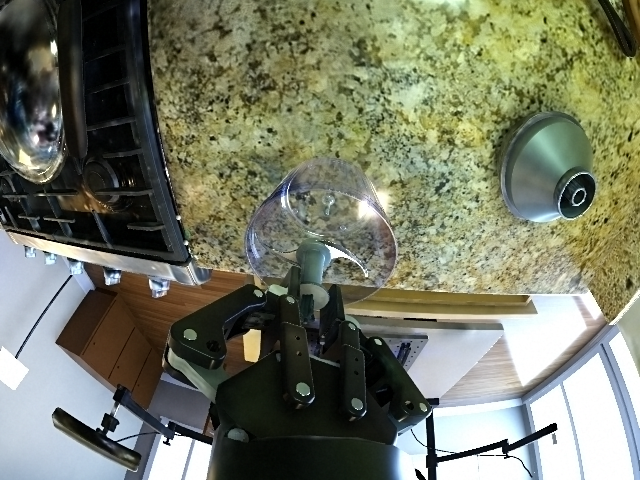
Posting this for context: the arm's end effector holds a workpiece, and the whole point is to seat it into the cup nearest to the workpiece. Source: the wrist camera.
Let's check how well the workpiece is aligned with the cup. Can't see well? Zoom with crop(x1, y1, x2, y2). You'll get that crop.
crop(200, 120, 480, 400)
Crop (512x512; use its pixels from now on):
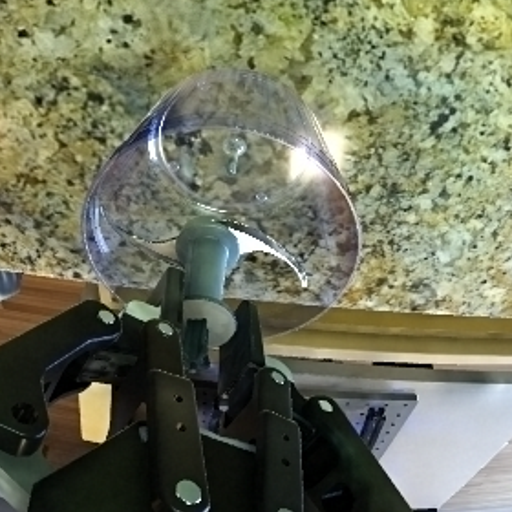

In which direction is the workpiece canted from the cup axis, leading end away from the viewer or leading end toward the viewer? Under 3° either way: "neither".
away

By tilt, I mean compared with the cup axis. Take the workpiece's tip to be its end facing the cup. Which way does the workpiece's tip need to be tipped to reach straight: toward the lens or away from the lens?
Toward the lens, by 6°.

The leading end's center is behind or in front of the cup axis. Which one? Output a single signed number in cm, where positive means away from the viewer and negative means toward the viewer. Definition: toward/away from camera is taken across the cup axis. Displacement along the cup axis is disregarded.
-0.9

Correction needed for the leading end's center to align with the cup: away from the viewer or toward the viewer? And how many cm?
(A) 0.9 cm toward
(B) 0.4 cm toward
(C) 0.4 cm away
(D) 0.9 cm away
D

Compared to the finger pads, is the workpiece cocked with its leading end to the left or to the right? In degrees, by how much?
1° left

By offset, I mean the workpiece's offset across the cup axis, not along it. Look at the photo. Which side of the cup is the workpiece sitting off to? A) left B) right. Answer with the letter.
A

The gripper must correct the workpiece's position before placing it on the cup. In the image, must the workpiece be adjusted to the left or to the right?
To the right

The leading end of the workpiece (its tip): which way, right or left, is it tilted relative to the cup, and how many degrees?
Left, 3°

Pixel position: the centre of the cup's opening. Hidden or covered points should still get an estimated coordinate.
[218, 251]

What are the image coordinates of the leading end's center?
[208, 237]

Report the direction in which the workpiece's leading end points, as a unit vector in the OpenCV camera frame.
[0.04, -0.54, 0.84]

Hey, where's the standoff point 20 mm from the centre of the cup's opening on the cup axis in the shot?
[213, 281]

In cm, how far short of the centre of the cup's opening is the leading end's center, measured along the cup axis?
0.2 cm

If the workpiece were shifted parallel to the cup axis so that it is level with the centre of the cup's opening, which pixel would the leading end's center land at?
[209, 235]

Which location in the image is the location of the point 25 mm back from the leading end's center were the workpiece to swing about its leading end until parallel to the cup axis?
[201, 276]

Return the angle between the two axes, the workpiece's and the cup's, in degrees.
7
